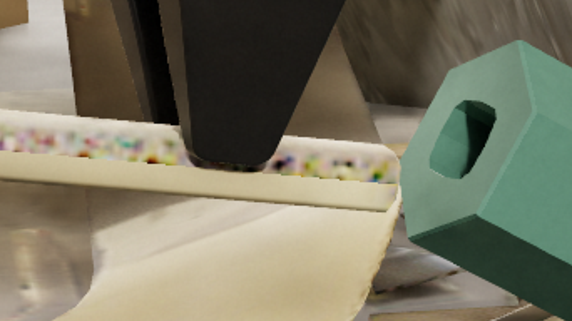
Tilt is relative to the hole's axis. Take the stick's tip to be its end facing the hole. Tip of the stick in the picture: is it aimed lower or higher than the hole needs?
higher
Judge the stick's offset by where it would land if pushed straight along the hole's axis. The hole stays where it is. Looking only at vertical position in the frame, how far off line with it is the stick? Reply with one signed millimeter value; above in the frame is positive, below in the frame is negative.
-9 mm
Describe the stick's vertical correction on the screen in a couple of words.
Move it up
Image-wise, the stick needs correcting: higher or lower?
Higher
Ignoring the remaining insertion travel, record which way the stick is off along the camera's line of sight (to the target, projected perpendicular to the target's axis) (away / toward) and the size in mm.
Away, 3 mm
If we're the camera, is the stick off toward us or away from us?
away from us
